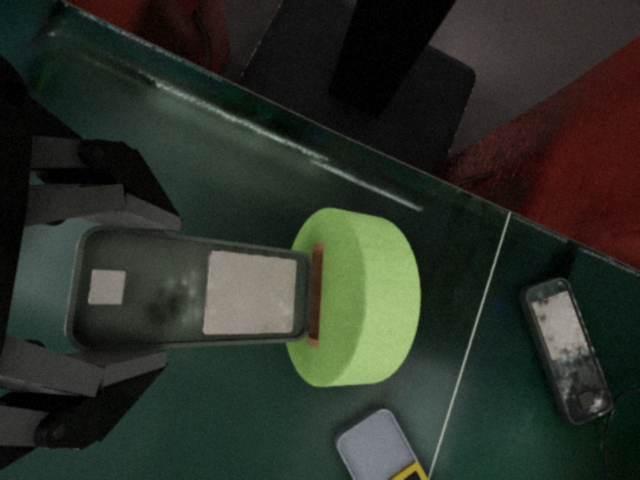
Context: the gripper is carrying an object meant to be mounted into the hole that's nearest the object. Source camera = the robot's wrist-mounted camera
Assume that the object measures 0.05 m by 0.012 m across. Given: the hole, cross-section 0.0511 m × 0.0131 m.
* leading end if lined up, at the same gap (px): (309, 292)
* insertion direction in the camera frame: [0.88, 0.13, 0.46]
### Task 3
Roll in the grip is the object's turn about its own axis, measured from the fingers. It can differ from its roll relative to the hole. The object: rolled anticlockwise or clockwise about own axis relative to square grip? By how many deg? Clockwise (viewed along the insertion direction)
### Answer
clockwise, 1°
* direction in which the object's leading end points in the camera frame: [0.78, 0.13, 0.61]
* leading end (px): (305, 295)
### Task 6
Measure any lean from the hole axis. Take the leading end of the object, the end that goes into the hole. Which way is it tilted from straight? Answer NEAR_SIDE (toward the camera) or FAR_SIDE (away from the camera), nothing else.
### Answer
FAR_SIDE
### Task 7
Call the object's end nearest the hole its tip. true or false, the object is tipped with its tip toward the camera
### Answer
false
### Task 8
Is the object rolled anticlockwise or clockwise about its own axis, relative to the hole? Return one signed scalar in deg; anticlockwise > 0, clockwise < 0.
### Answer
-1
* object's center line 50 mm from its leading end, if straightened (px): (219, 290)
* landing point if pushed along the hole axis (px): (311, 296)
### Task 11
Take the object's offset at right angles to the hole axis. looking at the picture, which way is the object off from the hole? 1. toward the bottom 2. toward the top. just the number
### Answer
1
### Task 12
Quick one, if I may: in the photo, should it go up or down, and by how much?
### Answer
Up, 2 mm
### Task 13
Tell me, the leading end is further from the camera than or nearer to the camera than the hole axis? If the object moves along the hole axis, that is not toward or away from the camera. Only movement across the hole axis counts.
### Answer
further
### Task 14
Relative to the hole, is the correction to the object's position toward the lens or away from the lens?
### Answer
Toward the lens
